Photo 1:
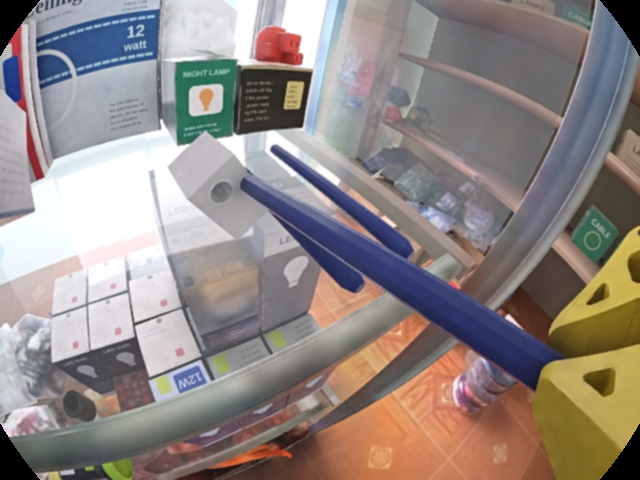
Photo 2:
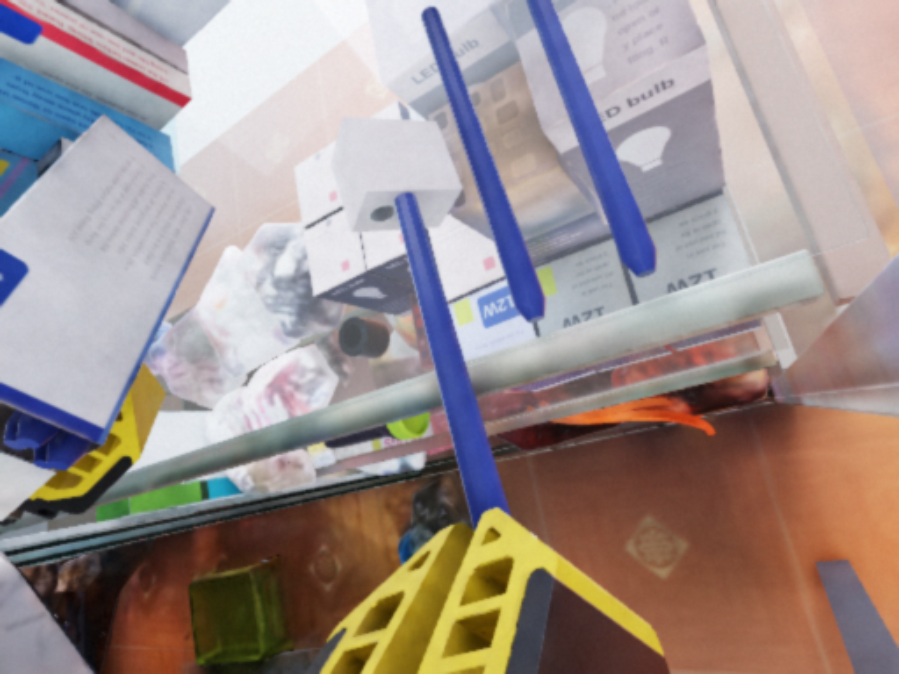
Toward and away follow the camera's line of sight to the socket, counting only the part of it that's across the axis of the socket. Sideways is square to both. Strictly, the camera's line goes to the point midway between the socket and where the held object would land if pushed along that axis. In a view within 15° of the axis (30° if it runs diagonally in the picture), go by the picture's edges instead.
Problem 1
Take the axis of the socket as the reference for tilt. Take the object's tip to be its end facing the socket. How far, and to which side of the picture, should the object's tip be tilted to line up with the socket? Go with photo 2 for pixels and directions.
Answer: 3° to the left
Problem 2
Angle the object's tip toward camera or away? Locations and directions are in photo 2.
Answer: toward
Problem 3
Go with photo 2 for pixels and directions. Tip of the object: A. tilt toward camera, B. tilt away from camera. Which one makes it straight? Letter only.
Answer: A
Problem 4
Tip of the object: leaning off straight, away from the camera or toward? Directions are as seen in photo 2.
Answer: Away
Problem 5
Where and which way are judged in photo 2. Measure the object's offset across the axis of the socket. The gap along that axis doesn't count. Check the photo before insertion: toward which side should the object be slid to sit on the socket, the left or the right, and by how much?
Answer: The left, 9 mm
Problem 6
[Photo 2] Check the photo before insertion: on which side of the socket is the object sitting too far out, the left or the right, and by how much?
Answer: The right, 9 mm
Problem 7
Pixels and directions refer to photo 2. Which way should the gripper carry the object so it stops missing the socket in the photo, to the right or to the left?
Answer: It should carry it to the left.
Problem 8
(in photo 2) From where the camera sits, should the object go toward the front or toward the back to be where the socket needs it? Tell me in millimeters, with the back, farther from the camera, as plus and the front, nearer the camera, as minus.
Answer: +7 mm
